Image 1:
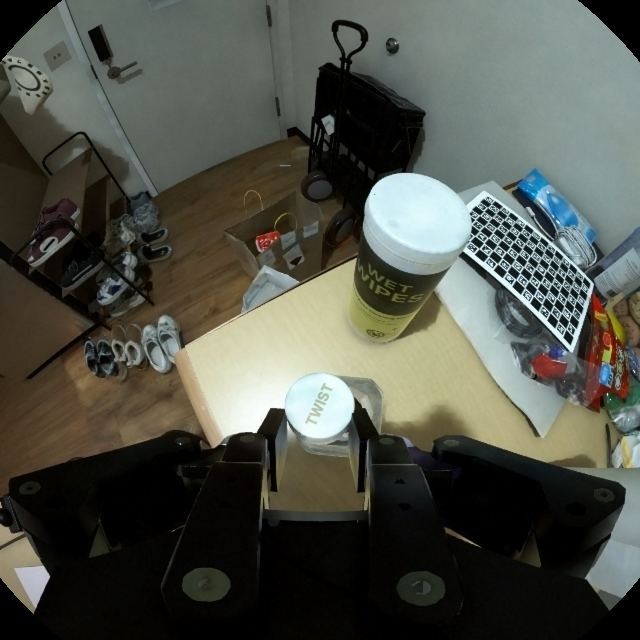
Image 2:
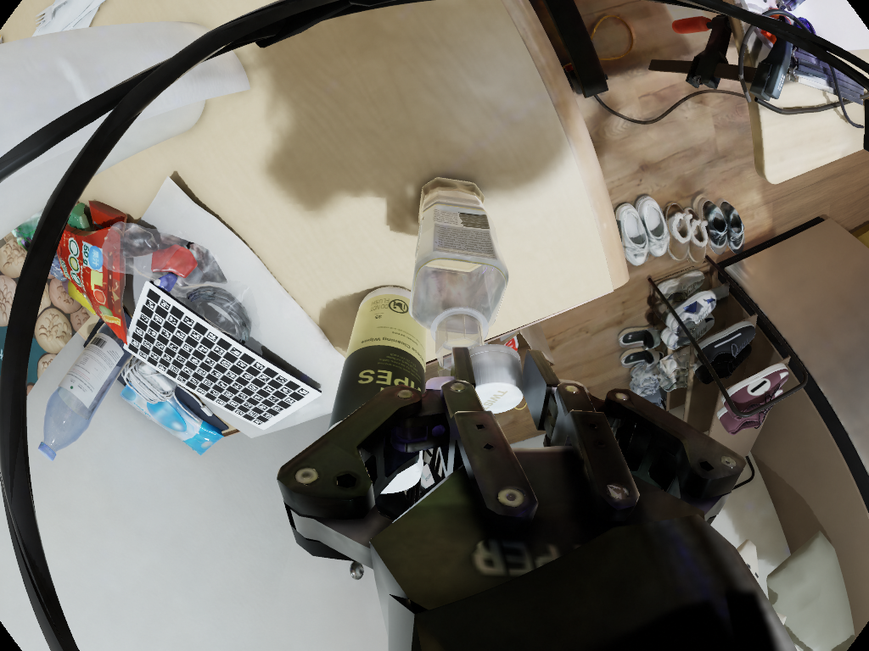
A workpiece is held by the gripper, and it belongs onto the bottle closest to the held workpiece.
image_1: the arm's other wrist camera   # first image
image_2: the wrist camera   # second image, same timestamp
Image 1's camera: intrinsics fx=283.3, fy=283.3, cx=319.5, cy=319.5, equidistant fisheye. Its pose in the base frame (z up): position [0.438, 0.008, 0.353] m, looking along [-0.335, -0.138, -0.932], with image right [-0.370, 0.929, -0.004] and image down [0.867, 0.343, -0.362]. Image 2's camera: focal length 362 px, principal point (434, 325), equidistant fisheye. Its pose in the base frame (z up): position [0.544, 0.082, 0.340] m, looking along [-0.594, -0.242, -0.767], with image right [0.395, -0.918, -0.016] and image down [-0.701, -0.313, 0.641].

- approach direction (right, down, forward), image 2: [0.02, -0.64, 0.77]
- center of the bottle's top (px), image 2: (461, 356)
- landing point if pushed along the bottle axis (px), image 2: (488, 355)
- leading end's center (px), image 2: (489, 363)
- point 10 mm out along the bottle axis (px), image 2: (461, 370)
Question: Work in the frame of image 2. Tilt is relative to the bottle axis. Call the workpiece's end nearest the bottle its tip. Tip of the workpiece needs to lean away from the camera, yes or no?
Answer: Yes
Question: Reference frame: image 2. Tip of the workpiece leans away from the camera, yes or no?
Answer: No
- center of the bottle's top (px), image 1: (347, 412)
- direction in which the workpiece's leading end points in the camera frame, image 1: [0.02, 0.48, 0.88]
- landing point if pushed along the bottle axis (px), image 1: (320, 414)
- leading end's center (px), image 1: (319, 413)
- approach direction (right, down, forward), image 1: [0.00, 0.36, 0.93]
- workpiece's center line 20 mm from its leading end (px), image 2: (492, 397)
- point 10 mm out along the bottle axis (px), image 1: (349, 411)
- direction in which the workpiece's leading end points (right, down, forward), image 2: [0.00, -0.73, 0.68]
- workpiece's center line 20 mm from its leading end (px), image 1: (319, 405)
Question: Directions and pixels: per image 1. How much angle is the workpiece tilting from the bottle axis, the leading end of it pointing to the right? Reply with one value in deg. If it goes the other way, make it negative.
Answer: 1
